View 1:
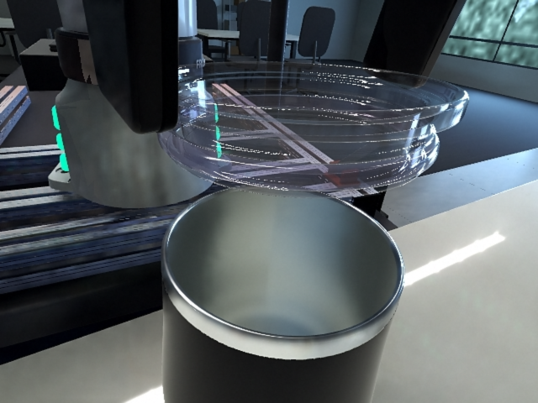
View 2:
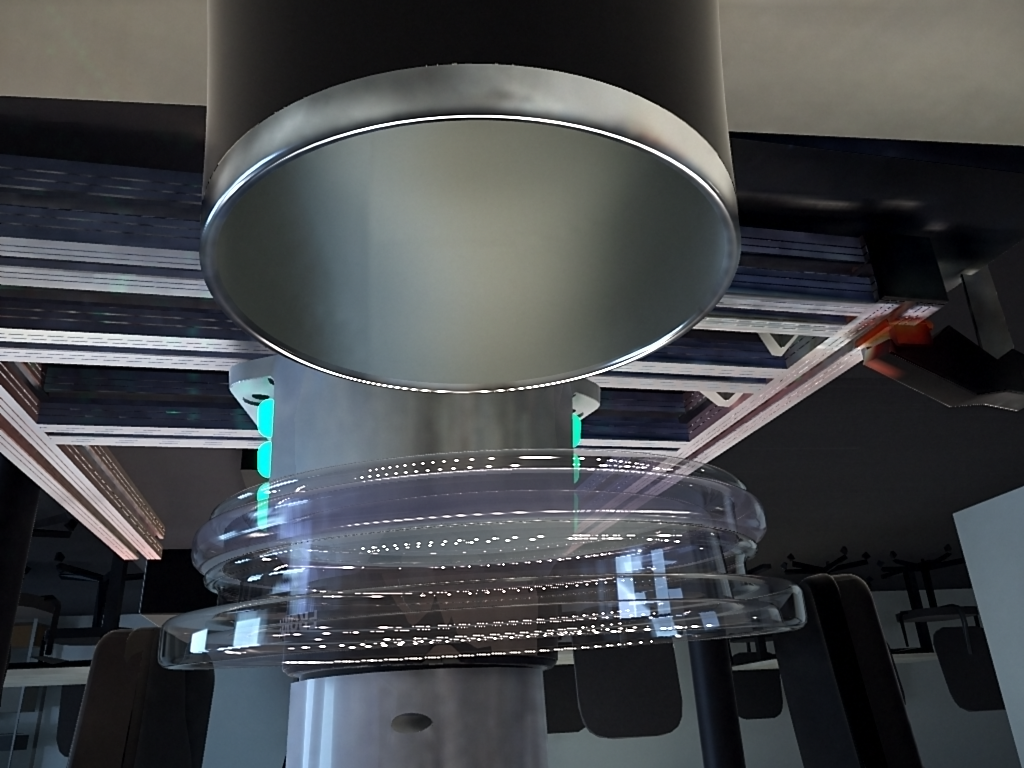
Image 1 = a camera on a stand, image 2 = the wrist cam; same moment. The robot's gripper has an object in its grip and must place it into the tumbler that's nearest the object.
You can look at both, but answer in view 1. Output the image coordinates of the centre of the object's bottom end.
(294, 141)
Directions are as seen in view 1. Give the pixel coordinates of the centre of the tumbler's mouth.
(283, 238)
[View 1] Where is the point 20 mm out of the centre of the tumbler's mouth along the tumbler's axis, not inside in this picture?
(290, 185)
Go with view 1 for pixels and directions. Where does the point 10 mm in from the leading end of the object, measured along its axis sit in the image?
(296, 105)
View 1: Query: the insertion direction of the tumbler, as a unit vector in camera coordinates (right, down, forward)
[-0.08, 0.85, 0.51]
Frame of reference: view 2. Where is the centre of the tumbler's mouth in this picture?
(475, 294)
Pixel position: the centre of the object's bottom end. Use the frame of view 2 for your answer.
(482, 515)
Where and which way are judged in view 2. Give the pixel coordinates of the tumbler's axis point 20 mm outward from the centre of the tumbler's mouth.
(479, 417)
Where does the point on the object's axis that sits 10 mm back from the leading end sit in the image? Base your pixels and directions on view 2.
(486, 591)
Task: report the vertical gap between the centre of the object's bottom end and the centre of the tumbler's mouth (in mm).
33.8 mm
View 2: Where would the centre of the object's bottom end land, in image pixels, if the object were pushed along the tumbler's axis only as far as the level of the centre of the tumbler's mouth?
(475, 296)
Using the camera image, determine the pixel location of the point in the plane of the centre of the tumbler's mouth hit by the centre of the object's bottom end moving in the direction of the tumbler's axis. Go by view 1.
(282, 237)
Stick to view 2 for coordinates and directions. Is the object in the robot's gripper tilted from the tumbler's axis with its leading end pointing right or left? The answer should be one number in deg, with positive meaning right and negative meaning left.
-1
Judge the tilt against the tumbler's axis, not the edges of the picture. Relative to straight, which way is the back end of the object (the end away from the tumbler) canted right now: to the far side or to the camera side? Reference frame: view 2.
Far side
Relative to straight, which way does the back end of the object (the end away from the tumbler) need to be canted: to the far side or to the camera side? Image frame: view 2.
Camera side
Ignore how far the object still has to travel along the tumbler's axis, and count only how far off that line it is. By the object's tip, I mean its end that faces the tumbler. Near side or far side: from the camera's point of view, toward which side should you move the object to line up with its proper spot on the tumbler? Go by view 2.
Near side
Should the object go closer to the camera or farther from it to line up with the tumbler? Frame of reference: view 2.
Closer
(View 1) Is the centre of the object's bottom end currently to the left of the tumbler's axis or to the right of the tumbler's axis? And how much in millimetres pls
Left, 0.5 mm
